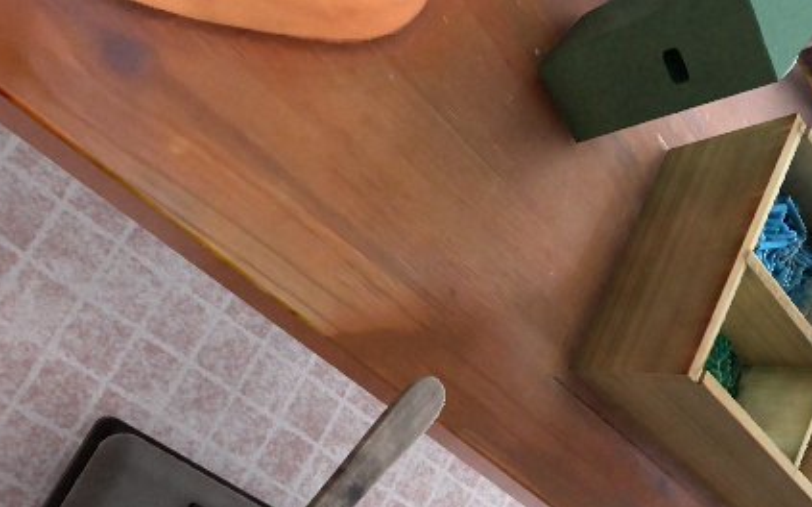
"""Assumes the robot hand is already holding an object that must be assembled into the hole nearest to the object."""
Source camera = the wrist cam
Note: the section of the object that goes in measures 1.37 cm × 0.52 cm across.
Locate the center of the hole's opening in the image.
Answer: [675, 66]
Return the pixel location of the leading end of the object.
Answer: [437, 384]
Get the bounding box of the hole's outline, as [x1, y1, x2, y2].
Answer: [662, 47, 688, 84]
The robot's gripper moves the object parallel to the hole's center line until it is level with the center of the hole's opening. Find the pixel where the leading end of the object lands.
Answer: [695, 57]
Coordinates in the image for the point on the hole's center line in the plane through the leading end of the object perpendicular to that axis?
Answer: [421, 382]
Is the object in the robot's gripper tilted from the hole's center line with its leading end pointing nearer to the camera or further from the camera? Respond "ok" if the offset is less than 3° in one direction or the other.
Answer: Further
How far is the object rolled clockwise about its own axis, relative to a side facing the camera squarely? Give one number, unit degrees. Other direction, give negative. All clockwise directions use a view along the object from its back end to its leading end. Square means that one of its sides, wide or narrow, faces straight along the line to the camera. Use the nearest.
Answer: 28
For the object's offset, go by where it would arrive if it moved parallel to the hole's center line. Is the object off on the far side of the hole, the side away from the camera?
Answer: No
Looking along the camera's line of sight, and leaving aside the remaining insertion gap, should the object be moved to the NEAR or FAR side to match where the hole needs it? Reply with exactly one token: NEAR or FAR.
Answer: FAR
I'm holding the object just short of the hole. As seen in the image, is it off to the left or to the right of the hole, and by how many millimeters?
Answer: To the right, 4 mm
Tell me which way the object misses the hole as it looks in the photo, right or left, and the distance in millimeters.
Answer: Right, 4 millimeters
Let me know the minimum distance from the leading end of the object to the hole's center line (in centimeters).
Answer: 0.8
